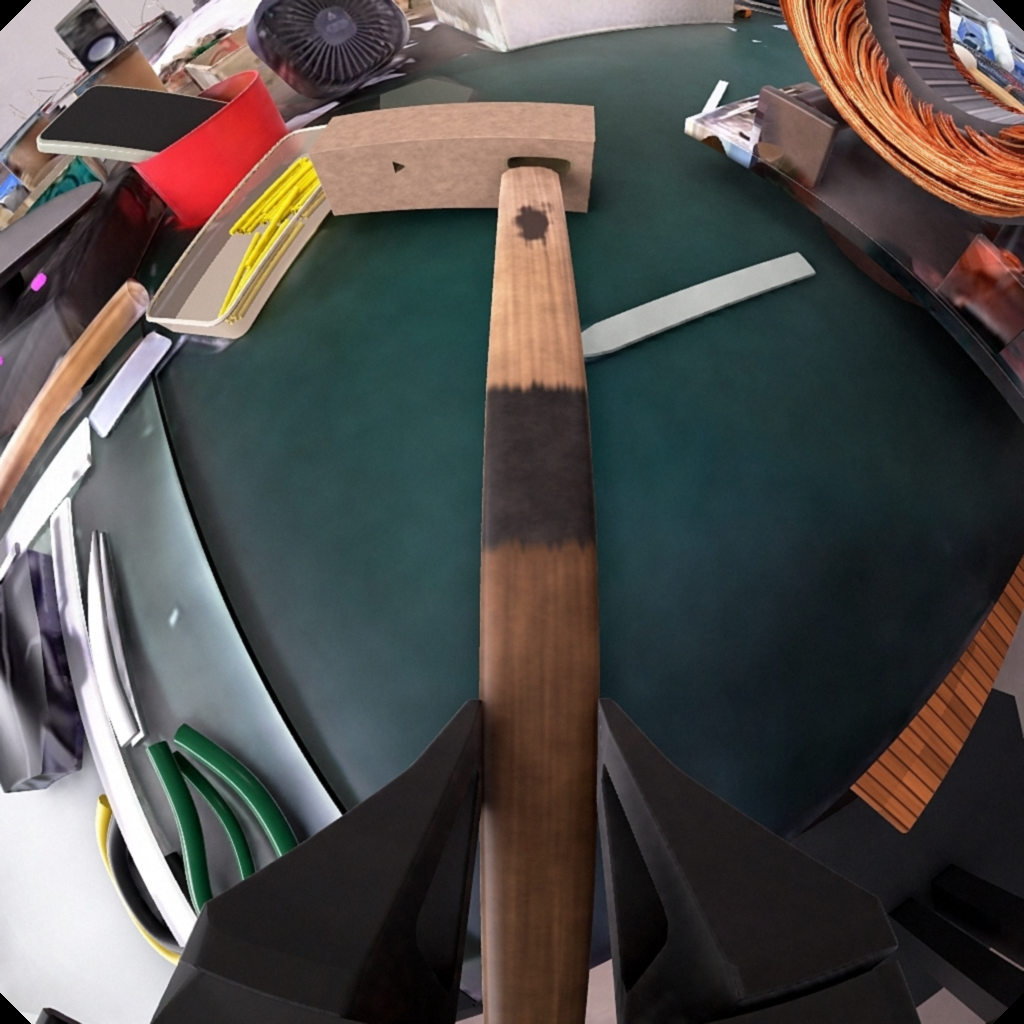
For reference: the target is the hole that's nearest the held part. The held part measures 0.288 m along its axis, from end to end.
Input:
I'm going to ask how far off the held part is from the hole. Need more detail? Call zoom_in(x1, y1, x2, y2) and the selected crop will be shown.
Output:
zoom_in(430, 120, 620, 310)
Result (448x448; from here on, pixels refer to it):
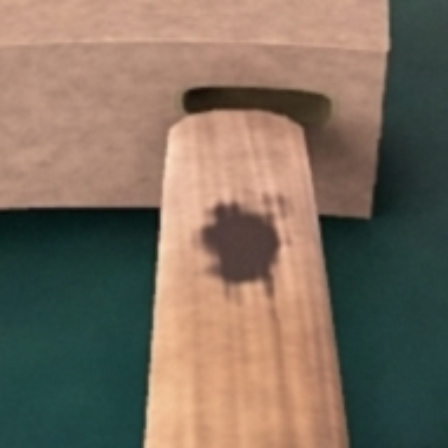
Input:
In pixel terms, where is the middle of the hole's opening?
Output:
(256, 104)
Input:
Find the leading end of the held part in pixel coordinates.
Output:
(235, 113)
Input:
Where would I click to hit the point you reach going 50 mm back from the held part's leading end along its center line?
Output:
(242, 299)
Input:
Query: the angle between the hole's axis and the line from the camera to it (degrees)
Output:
34°
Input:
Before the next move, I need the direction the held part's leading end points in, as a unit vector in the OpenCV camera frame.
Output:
[0.00, -0.96, 0.28]
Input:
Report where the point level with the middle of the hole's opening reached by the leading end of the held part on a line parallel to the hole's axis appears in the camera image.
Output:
(236, 103)
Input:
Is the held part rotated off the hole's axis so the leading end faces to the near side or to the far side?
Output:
Far side
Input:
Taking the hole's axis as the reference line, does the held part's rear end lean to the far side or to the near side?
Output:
Near side
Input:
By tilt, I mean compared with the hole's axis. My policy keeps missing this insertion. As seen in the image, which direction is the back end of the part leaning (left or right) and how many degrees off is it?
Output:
Right, 5 degrees
